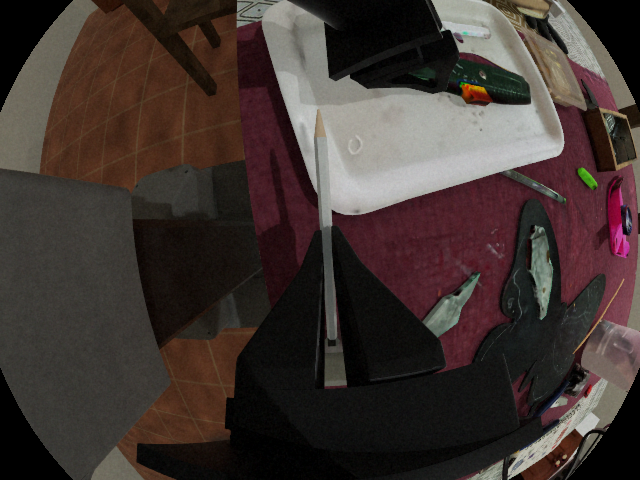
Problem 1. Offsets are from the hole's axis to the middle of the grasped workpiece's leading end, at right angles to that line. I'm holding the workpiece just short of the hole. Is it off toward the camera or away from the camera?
It's off away from the camera.

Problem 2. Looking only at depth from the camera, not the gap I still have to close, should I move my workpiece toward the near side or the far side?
Toward the near side.
